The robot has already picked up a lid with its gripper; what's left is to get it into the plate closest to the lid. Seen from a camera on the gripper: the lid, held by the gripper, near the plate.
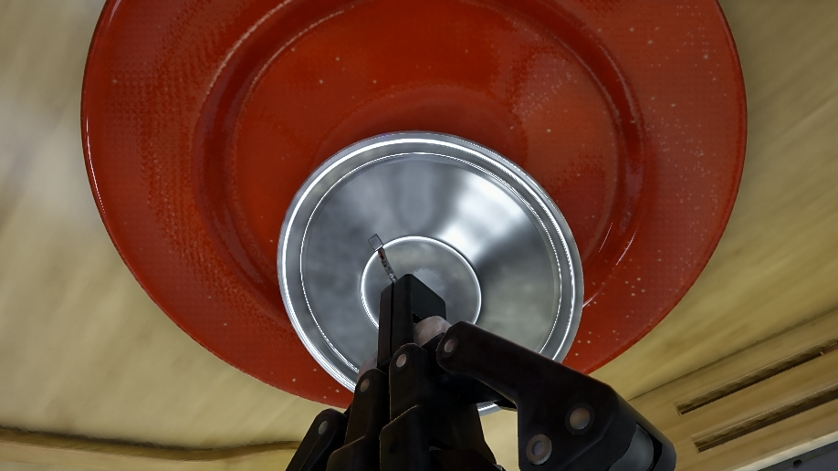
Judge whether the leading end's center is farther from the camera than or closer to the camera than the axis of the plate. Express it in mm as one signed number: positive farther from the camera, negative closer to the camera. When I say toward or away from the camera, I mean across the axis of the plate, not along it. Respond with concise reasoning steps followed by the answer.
Leading end at (425, 285), plate at (431, 229)
Gap along the axis ≈ 20.8 mm
Pushed straight in, it lands at (425, 254)
Its miss has a component of 24.7 px farther from the camera
Scale that way ≈ 1.93 px/mm
Offset = 24.7 / 1.93 = 12.8 mm
Final answer: 12.8
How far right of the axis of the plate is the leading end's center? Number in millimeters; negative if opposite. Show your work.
Leading end at (425, 285), plate at (431, 229)
Gap along the axis ≈ 20.8 mm
Pushed straight in, it lands at (425, 254)
Its miss has a component of 7.1 px left
Scale that way ≈ 2.38 px/mm
Offset = 7.1 / 2.38 = 3.0 mm
Final answer: -3.0
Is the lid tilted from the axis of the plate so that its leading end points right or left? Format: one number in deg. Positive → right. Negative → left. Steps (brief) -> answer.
Leading end at (425, 285)
10 mm back along its center line: (419, 296)
If it were straight, that would be at (425, 302)
The difference has a component of 6.3 px left
At about 2.64 px/mm, that's 6.3 / 2.64 = 2.4 mm
Its tail end leans asin(2.4 / 10) = 14° that way, so its leading end points right
Final answer: 14
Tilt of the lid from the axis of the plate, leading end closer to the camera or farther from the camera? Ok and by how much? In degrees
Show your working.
Leading end at (425, 285)
10 mm back along its center line: (419, 296)
If it were straight, that would be at (425, 302)
The difference has a component of 5.4 px closer to the camera
At about 1.96 px/mm, that's 5.4 / 1.96 = 2.8 mm
Its tail end leans asin(2.8 / 10) = 16° that way, so its leading end points farther from the camera
Final answer: farther, 16 degrees
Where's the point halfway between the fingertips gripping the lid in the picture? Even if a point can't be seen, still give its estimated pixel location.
(413, 294)
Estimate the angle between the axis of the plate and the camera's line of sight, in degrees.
34 degrees
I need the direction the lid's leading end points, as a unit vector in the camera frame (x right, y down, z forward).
[0.17, -0.36, 0.92]
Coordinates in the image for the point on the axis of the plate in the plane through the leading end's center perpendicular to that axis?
(432, 260)
